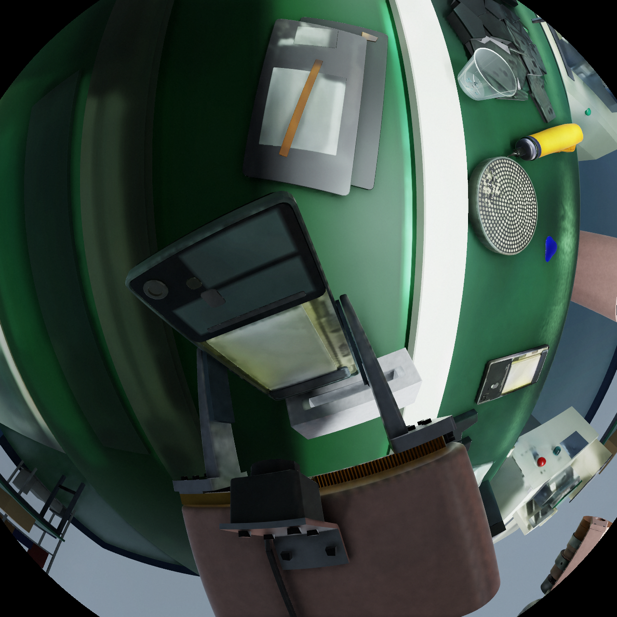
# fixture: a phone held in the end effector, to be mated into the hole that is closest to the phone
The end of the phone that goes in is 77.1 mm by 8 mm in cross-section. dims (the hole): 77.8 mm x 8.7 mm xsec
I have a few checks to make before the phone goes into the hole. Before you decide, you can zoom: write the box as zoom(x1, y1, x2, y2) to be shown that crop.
zoom(60, 110, 400, 450)
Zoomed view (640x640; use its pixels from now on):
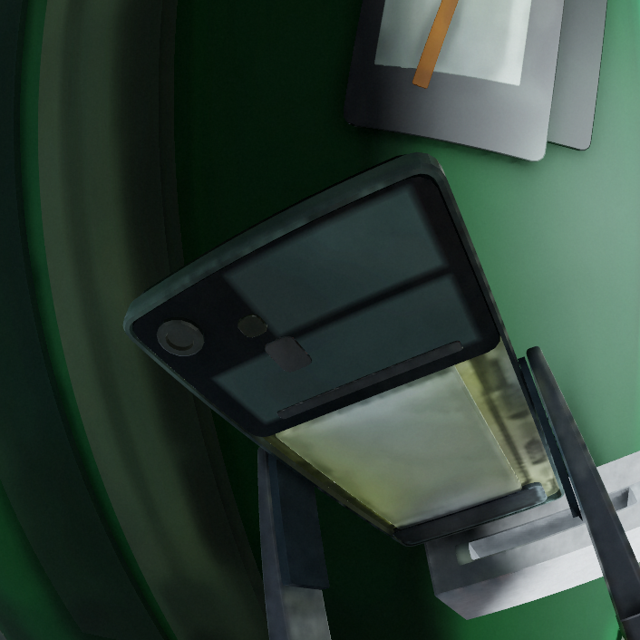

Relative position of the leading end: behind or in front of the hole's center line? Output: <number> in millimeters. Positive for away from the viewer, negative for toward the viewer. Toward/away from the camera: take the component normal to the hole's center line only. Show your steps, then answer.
Leading end at x=482, y=517, hole at x=553, y=524
Gap along the axis ≈ 3.8 mm
Pushed straight in, it lands at x=484, y=520
Its miss has a component of 29.9 px away from the viewer
Scale that way ≈ 2.01 px/mm
Offset = 29.9 / 2.01 = 14.9 mm
Answer: 14.9

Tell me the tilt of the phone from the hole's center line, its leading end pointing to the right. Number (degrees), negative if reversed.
5

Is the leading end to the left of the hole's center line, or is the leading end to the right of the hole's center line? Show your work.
Leading end at x=482, y=517, hole at x=553, y=524
Gap along the axis ≈ 3.8 mm
Pushed straight in, it lands at x=484, y=520
Its miss has a component of 61.8 px to the left
Scale that way ≈ 2.23 px/mm
Offset = 61.8 / 2.23 = 27.7 mm
Answer: Left

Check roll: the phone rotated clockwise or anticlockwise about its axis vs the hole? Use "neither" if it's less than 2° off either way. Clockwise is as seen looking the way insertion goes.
neither

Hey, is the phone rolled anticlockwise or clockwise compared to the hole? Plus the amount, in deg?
Clockwise, 1°

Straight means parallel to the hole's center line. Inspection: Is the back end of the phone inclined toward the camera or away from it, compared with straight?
The back end is inclined 3° toward the camera.

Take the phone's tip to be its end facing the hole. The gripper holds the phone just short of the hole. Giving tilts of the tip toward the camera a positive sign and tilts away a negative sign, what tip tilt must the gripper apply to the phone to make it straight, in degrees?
+3°
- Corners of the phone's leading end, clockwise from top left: x=406, y=532, x=558, y=482, x=563, y=497, x=409, y=548
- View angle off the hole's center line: 22°
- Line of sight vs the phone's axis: 24°
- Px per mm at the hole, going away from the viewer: 2.1
